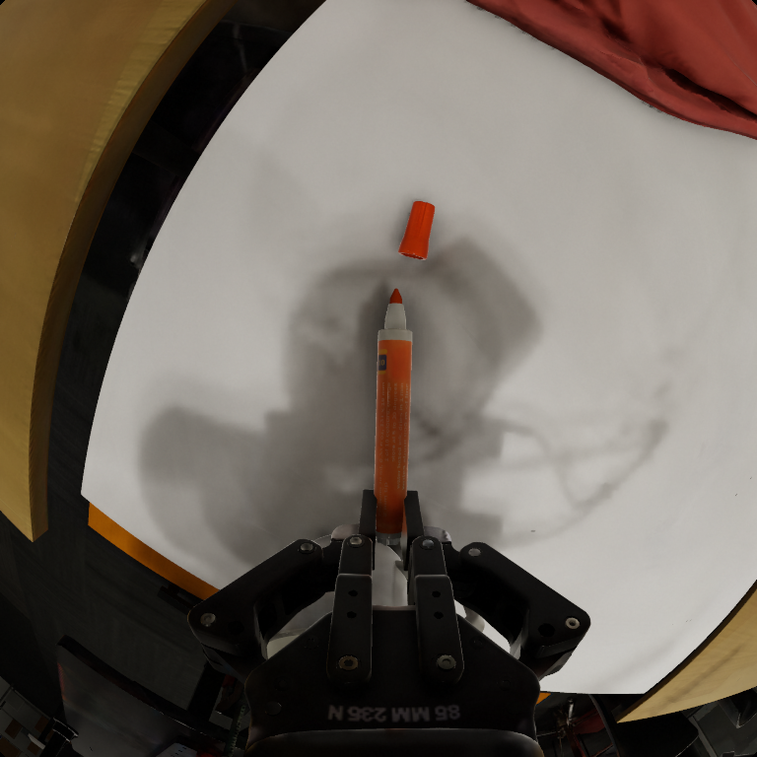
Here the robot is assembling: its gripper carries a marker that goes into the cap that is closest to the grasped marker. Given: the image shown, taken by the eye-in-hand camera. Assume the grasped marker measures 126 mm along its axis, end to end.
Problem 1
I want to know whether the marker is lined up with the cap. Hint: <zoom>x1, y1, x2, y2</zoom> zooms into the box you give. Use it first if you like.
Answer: <zoom>330, 240, 450, 360</zoom>
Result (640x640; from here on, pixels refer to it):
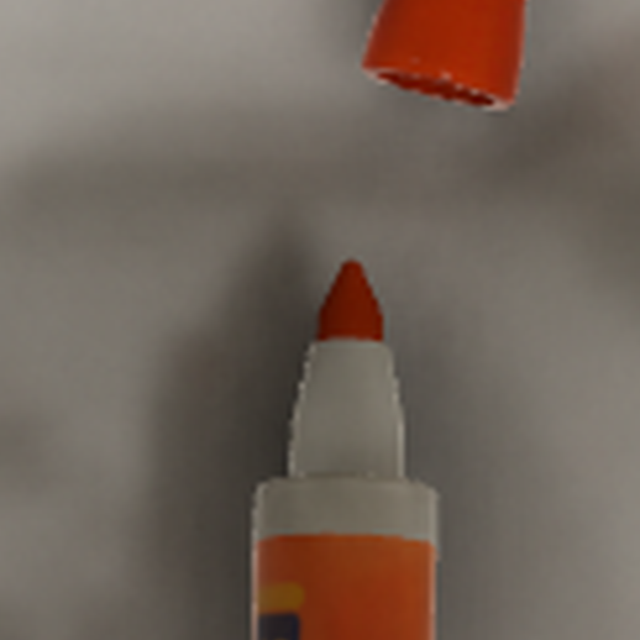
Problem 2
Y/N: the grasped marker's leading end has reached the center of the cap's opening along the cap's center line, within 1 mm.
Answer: No
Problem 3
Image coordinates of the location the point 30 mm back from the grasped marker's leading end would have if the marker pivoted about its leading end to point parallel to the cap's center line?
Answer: (277, 571)
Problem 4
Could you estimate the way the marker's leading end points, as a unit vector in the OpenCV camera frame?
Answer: [0.03, -1.00, 0.04]
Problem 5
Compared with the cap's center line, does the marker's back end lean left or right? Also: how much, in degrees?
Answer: Right, 11.7°
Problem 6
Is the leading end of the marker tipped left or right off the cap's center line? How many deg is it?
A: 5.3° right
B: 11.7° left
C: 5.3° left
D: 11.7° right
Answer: B
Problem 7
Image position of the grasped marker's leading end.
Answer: (351, 258)
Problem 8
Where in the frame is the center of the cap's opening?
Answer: (436, 88)
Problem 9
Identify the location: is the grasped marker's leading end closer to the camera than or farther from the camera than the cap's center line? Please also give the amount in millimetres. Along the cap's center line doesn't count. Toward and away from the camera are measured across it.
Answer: Unclear from this view: somewhere between 13.0 mm closer and 4.0 mm farther. I'd look again from closer, or from another side.
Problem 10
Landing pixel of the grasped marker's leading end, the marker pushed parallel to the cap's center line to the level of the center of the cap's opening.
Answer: (395, 75)
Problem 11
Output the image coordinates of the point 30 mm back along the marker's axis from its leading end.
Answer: (344, 580)
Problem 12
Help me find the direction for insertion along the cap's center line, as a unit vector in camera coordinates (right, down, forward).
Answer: [0.23, -0.95, -0.22]
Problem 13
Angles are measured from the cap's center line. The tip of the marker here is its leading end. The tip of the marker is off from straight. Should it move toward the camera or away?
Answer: toward
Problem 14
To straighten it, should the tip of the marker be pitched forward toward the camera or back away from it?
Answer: The tip should be pitched forward toward the camera.
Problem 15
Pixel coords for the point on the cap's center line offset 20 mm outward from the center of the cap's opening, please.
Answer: (387, 294)
